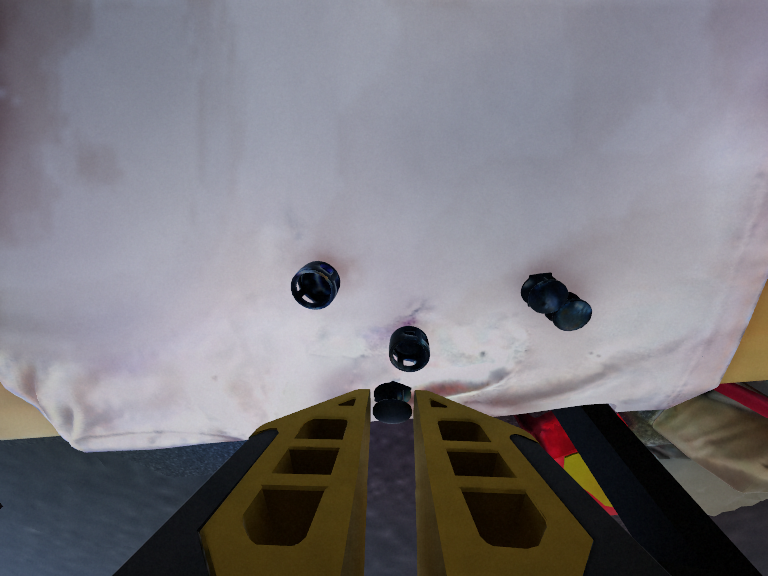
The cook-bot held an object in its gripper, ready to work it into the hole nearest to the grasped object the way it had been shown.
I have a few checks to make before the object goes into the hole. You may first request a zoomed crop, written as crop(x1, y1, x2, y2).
crop(330, 320, 470, 460)
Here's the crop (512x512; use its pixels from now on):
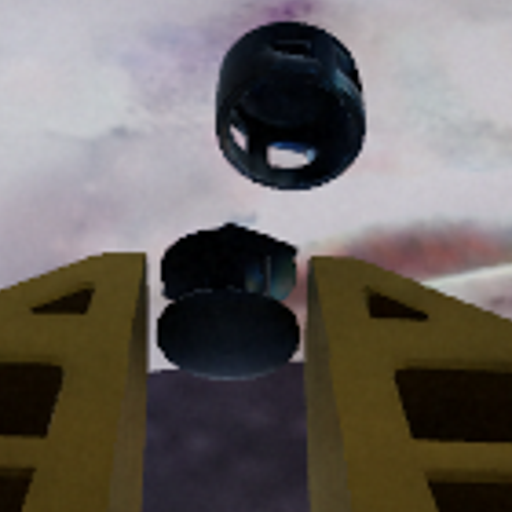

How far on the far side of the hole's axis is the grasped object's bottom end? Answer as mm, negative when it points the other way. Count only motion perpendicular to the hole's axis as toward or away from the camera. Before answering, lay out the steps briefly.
Leading end at (228, 267), hole at (290, 134)
Gap along the axis ≈ 14.0 mm
Pushed straight in, it lands at (232, 169)
Its miss has a component of 36.3 px farther from the camera
Scale that way ≈ 7.45 px/mm
Offset = 36.3 / 7.45 = 4.9 mm
Answer: 4.9

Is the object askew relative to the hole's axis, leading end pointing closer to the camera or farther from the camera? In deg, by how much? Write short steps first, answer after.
If it were straight, the object would be seen about 45° from end-on
It's seen about 57° from end-on
Its tail end leans 57 - 45 = 12° farther from the camera, so its leading end points closer to the camera
Answer: 12° closer

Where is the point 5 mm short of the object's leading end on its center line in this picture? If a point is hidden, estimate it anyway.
(227, 316)

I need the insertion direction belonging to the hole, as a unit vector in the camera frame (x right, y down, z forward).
[0.06, -0.39, 0.92]

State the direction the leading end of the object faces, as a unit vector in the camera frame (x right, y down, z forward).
[0.03, -0.58, 0.81]

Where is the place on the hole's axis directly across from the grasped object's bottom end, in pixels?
(294, 229)
